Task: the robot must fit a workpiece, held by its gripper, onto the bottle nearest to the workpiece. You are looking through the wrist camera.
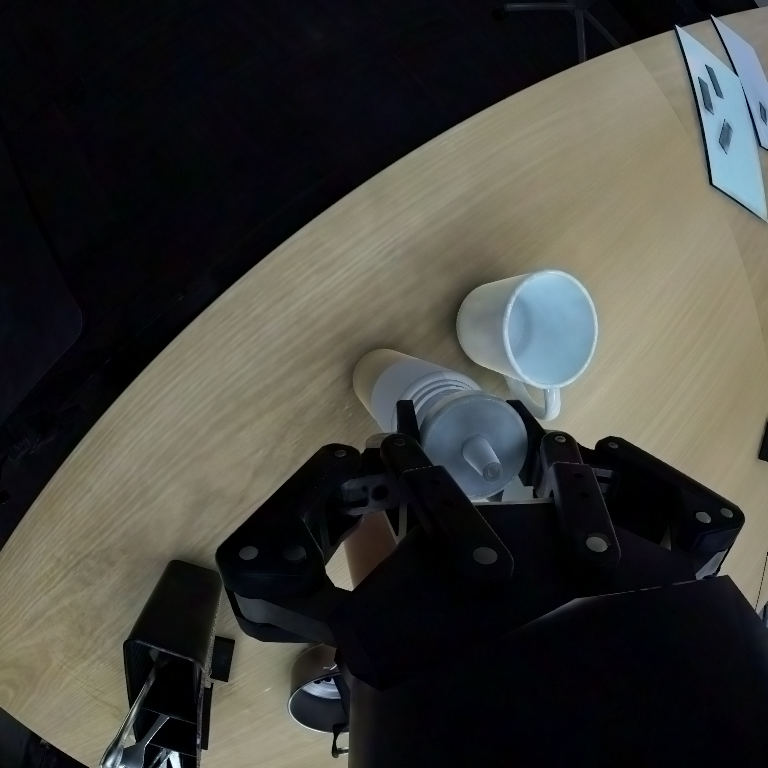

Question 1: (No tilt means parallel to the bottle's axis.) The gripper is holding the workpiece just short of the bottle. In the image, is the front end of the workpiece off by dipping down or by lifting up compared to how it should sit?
down

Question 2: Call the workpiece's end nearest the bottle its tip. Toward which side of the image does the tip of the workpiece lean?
Right

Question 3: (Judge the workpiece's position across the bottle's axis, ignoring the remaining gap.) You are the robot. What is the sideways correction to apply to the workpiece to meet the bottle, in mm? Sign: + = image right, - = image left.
+1.9 mm

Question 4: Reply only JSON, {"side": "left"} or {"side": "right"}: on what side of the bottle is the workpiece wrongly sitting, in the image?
{"side": "left"}

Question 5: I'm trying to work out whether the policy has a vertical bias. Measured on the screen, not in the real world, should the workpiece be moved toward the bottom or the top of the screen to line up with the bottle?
Bottom

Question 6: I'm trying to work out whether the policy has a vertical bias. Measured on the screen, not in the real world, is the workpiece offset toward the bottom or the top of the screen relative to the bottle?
Top
